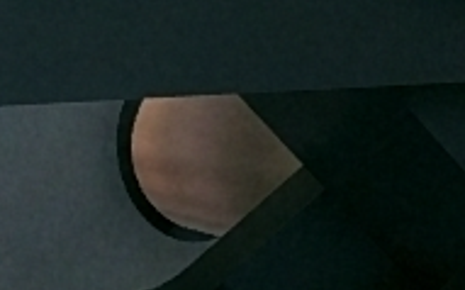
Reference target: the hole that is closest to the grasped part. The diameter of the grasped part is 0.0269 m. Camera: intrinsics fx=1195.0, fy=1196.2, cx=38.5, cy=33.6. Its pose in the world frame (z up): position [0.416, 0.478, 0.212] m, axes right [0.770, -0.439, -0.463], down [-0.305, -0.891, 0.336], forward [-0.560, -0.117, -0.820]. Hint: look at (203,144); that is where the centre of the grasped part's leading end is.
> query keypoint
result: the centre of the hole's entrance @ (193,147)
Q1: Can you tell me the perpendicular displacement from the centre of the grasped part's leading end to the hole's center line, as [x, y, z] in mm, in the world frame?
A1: [0.6, -1.0, -1.2]
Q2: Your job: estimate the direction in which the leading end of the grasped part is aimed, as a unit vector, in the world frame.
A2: [-0.80, 0.01, -0.61]
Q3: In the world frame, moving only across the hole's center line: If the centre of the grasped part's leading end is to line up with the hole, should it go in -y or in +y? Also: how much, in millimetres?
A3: -y, 1.0 mm
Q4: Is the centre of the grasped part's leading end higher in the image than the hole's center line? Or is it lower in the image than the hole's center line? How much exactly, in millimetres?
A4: higher, 0.3 mm
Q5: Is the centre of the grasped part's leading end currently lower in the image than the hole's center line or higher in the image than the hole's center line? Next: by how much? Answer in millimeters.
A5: higher, 0.3 mm
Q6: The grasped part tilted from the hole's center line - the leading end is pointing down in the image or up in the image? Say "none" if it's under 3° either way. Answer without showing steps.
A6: up
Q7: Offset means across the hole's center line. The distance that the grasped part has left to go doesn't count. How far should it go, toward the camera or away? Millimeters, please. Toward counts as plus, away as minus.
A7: -1.6 mm
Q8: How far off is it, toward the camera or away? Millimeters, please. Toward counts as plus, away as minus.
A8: +1.6 mm
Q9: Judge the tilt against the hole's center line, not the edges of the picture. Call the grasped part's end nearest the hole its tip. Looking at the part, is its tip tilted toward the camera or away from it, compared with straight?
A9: away
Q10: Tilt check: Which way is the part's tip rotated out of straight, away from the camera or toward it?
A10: The tip is rotated 12° away from the camera.
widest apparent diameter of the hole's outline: 189 px
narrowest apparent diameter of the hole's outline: 147 px
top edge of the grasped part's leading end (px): (198,62)
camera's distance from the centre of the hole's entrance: 19.9 cm
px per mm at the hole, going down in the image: 6.1
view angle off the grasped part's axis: 28°
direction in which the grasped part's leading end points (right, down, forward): [-0.33, 0.03, 0.94]
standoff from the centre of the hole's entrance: 4.7 mm
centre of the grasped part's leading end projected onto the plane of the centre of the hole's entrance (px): (185,146)
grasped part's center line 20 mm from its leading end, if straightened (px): (290,135)
